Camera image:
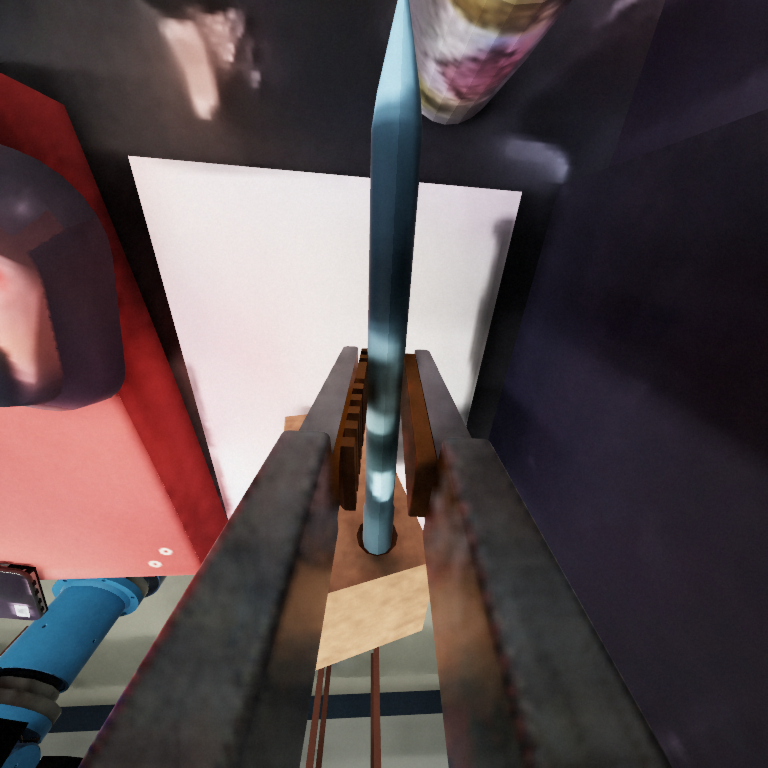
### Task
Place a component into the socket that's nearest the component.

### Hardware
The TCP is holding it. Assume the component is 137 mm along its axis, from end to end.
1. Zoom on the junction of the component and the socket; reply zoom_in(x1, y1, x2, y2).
zoom_in(300, 460, 460, 620)
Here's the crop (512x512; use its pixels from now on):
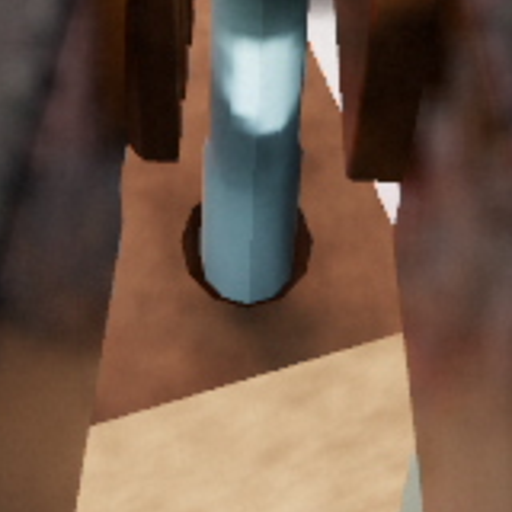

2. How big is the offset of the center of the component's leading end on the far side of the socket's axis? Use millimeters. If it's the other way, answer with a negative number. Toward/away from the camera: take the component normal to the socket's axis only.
-4

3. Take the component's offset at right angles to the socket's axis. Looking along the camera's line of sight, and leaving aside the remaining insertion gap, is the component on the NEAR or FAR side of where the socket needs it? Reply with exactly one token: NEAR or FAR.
NEAR

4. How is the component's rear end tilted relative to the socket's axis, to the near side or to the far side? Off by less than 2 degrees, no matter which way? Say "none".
none

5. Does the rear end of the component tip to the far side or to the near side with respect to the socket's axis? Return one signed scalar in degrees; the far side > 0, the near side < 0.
1

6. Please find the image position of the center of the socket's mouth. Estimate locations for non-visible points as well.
[247, 240]

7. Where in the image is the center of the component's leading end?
[247, 263]

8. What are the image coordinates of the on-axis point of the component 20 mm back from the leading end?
[252, 145]

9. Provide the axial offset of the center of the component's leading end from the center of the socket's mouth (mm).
2

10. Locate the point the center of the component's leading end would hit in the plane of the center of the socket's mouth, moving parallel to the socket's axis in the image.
[246, 273]

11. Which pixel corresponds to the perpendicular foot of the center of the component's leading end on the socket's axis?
[247, 230]
